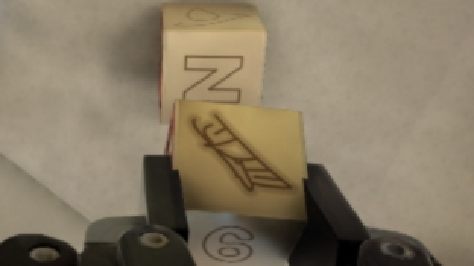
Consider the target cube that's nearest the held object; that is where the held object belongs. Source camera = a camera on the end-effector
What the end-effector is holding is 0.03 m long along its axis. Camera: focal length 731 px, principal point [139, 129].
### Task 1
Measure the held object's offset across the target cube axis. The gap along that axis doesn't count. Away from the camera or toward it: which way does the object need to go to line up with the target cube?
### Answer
toward

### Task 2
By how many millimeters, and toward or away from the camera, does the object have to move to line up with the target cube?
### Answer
2.4 mm toward the camera.

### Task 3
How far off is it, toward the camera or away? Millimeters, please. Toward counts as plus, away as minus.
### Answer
-2.4 mm

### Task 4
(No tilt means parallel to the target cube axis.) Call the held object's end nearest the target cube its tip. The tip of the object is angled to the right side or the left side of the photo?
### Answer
It is angled to the right side.

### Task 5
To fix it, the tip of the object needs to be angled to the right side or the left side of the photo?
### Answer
It needs to be angled to the left side.

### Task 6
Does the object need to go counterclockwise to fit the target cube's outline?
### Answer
Yes

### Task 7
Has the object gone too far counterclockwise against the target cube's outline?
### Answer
No

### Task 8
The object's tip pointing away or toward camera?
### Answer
toward

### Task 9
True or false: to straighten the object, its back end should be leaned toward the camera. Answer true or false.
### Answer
true
